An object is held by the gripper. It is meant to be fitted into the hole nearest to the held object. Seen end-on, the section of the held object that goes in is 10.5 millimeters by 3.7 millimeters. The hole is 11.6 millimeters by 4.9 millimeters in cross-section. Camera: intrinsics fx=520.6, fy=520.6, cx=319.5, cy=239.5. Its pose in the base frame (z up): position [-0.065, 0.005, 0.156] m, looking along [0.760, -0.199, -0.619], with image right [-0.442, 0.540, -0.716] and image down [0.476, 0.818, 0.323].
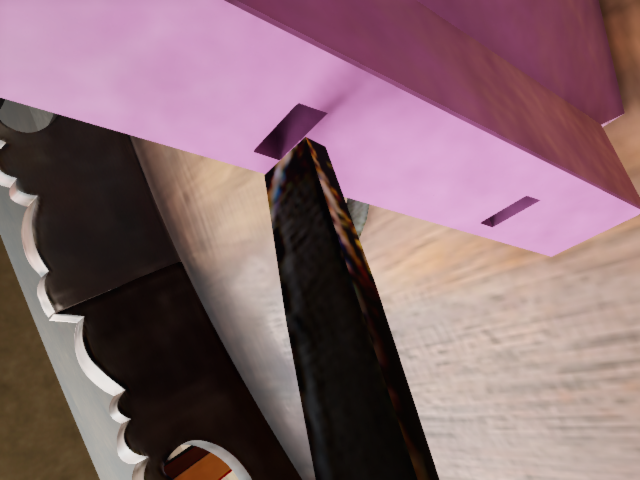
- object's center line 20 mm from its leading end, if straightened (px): (318, 295)
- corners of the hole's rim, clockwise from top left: (299, 101), (327, 113), (280, 160), (252, 151)
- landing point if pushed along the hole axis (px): (289, 135)
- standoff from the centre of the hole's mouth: 4.4 mm
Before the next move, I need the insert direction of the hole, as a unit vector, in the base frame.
[0.00, -0.90, -0.44]
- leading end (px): (294, 160)
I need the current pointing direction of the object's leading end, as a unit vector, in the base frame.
[0.11, -0.88, -0.46]
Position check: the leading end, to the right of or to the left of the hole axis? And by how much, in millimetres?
0.1 mm right
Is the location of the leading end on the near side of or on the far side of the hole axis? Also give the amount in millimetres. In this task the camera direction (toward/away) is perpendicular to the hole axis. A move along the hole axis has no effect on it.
0.6 mm to the far side
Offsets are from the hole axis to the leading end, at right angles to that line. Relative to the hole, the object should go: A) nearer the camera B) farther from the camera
A
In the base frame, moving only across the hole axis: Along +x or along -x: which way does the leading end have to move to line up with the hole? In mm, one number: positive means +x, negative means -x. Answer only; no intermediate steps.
-0.5
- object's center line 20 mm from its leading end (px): (322, 286)
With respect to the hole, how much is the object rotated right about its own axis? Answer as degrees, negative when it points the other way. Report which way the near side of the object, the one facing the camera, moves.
6
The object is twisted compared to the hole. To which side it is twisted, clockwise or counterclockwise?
Clockwise
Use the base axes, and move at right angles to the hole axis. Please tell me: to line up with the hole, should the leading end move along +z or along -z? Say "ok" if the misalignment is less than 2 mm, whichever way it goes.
ok
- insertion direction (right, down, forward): [-0.17, -0.88, 0.45]
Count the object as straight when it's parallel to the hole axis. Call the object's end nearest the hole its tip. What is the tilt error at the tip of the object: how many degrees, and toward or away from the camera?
6° away from the camera
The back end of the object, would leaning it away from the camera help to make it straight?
Yes
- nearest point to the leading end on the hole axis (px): (293, 158)
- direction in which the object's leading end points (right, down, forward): [-0.19, -0.82, 0.54]
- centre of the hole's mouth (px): (288, 133)
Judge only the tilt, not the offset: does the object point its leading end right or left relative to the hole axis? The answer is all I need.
left
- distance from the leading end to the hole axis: 0.6 mm
